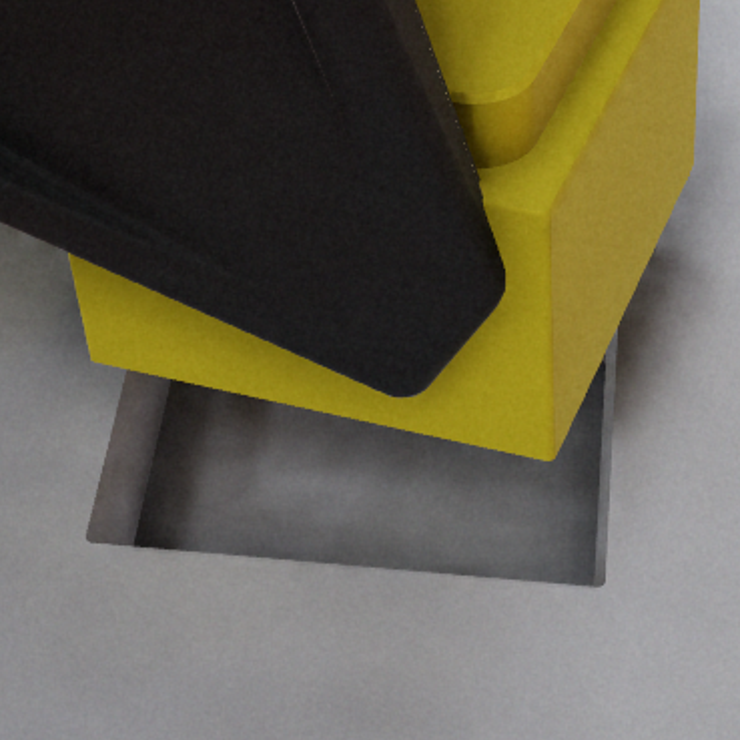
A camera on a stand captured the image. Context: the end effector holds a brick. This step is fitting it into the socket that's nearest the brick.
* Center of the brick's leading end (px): [403, 259]
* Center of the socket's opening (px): [371, 373]
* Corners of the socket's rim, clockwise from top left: [171, 190], [622, 225], [605, 587], [84, 542]
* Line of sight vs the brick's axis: 51 deg
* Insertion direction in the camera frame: [-0.01, 0.65, 0.76]
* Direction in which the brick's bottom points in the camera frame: [0.07, 0.72, 0.69]
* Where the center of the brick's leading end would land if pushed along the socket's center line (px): [402, 326]
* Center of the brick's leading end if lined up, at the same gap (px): [371, 306]
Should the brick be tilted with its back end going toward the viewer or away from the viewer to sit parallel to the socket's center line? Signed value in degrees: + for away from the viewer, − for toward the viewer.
-6
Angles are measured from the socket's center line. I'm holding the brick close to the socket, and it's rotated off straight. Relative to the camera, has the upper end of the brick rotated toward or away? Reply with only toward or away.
away
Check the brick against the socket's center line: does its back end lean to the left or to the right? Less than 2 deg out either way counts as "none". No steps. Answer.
Left
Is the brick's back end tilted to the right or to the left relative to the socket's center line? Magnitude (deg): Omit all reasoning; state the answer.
4 deg left
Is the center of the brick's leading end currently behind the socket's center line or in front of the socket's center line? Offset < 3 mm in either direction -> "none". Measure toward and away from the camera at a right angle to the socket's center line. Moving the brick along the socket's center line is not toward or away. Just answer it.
Behind
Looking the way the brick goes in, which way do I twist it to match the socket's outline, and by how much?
Counterclockwise, 15°
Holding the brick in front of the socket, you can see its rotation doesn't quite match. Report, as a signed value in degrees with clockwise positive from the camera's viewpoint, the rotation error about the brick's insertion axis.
+15 degrees
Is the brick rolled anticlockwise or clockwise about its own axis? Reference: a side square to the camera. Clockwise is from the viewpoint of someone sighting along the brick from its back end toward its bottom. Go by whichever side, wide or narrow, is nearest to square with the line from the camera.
Clockwise
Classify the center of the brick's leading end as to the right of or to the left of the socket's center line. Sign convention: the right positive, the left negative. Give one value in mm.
2.1
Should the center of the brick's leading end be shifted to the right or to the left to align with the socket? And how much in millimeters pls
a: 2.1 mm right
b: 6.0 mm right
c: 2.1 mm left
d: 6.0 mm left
c
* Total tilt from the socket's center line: 7 deg
